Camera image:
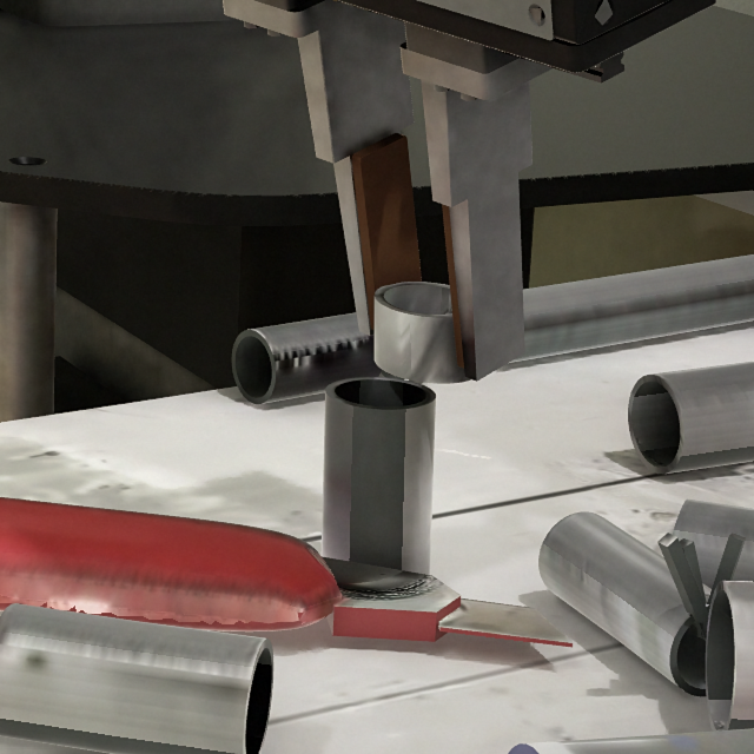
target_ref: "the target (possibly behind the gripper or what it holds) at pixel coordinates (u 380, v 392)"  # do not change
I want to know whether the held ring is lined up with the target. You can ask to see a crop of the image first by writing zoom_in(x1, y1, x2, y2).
zoom_in(260, 230, 580, 550)
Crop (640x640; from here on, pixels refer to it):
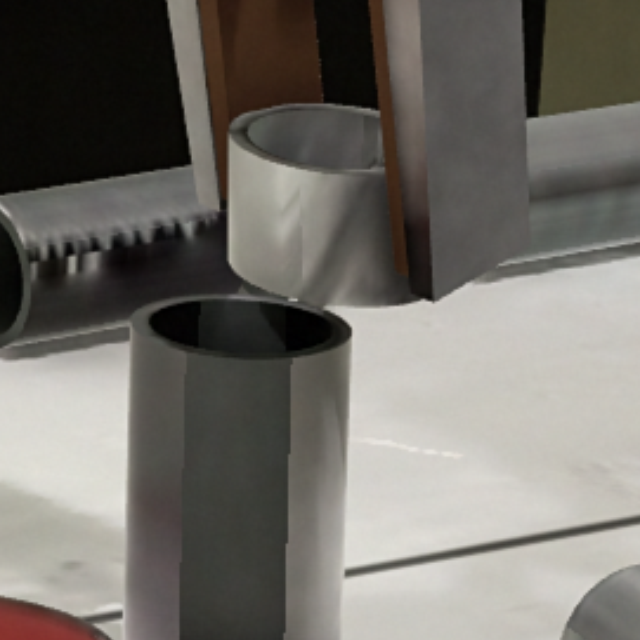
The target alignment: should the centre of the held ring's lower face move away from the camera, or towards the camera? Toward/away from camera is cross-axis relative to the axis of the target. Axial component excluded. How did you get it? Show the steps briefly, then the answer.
Lower end at (335, 272), target at (241, 324)
Gap along the axis ≈ 4.7 mm
Pushed straight on, it lands at (333, 311)
Its miss has a component of 19.0 px away from the camera
Scale that way ≈ 2.48 px/mm
Offset = 19.0 / 2.48 = 7.7 mm
=> towards
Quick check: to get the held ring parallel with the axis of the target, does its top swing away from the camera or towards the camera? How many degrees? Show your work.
If it were straight, the held ring would be seen about 74° from end-on
It's seen about 69° from end-on
Its top leans 74 - 69 = 5° towards the camera, so its lower end points away from the camera
=> 5 degrees away
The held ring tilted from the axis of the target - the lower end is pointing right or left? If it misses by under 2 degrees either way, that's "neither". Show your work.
Lower end at (335, 272)
10 mm back along its center line: (339, 192)
If it were straight, that would be at (340, 190)
The difference has a component of 0.6 px left
At about 8.6 px/mm, that's 0.6 / 8.6 = 0.1 mm
Its top leans asin(0.1 / 10) = 1° that way, so its lower end points right
=> neither
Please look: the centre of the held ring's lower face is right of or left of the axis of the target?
right
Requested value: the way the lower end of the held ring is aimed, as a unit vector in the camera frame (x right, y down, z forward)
[-0.04, 0.93, 0.37]
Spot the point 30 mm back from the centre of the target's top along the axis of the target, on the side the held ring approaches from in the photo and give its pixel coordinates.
(254, 74)
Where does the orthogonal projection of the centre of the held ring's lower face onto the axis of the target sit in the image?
(243, 286)
